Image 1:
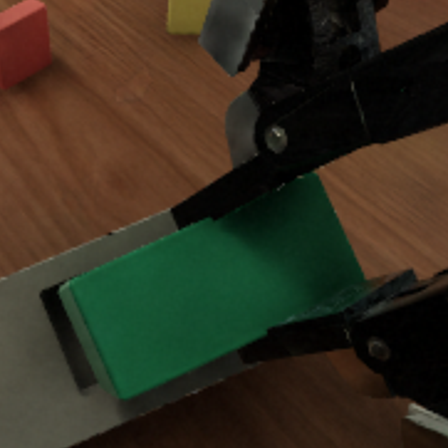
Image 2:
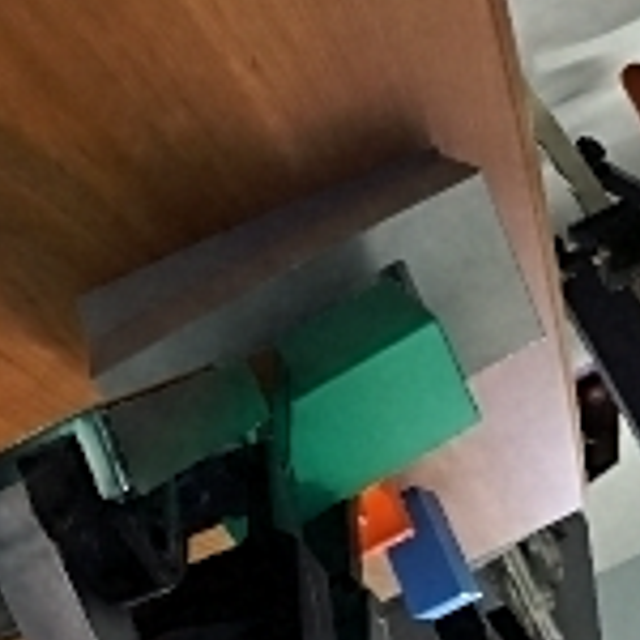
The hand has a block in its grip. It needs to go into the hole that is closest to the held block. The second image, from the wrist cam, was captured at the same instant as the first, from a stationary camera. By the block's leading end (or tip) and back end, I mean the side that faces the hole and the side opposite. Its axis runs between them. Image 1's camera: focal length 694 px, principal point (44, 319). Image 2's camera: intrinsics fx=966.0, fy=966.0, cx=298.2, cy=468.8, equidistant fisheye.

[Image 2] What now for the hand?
Swing the block's back end 2 deg left and 3 deg toward the top of the picture, pivoting on its leading end. Move the block 3 mm right and 2 mm toward the top of the picture. Then guide it straight in.
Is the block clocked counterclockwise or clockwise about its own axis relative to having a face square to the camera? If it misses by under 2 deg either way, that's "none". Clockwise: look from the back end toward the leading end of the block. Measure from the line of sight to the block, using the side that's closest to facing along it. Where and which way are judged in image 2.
clockwise
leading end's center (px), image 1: (185, 291)
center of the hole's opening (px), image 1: (168, 299)
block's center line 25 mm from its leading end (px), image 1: (214, 284)
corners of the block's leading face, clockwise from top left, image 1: (55, 289), (266, 193), (312, 294), (102, 391)
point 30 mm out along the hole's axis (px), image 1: (205, 301)
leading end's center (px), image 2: (303, 387)
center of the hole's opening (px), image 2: (313, 372)
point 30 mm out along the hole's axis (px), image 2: (347, 420)
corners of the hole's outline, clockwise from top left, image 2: (169, 383), (402, 257), (449, 363), (228, 482)
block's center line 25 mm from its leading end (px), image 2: (334, 435)
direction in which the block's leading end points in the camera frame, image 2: [-0.26, -0.47, 0.85]
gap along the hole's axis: 4 mm
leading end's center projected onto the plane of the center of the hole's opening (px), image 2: (300, 382)
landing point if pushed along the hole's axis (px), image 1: (181, 291)
